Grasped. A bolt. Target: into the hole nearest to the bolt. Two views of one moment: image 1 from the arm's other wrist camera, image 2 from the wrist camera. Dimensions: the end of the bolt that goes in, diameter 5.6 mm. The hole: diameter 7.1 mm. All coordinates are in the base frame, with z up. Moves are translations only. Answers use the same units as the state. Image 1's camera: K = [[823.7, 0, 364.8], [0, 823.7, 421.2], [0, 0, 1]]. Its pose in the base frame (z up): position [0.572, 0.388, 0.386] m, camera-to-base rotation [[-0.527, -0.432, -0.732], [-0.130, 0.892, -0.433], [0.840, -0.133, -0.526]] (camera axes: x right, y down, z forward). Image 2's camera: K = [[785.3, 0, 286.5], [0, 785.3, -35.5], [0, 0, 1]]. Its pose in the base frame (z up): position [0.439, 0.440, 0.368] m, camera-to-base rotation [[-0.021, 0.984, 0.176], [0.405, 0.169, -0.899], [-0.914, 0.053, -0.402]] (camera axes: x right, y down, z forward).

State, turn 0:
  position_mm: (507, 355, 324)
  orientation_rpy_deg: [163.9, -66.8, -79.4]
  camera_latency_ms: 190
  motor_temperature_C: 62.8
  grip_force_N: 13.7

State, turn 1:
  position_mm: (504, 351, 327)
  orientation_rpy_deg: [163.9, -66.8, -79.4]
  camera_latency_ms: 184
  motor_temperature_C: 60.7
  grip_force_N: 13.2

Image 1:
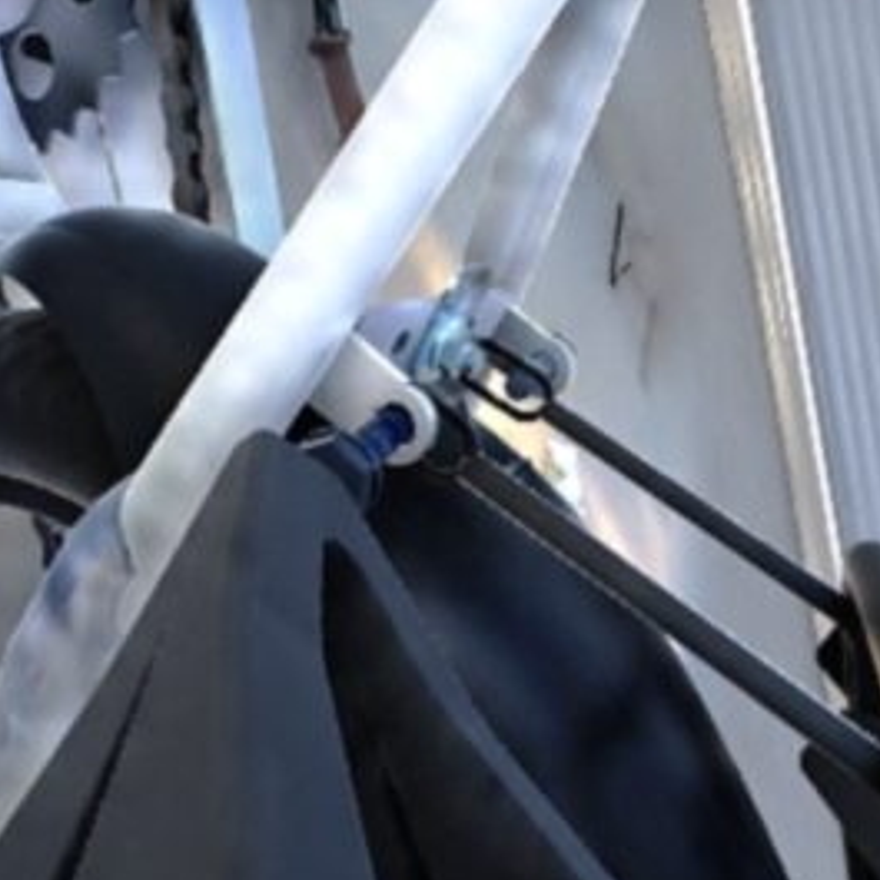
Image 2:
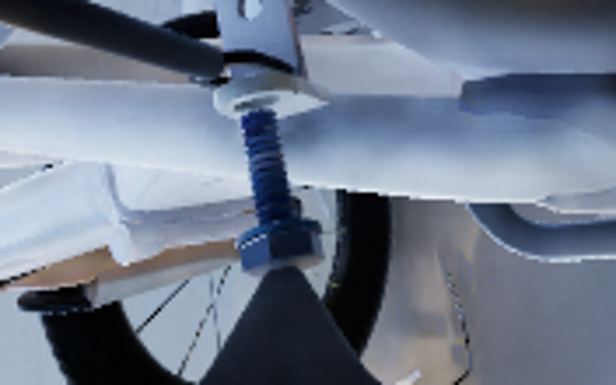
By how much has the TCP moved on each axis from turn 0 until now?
(-3, -4, 3)
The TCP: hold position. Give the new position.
(504, 351, 327)
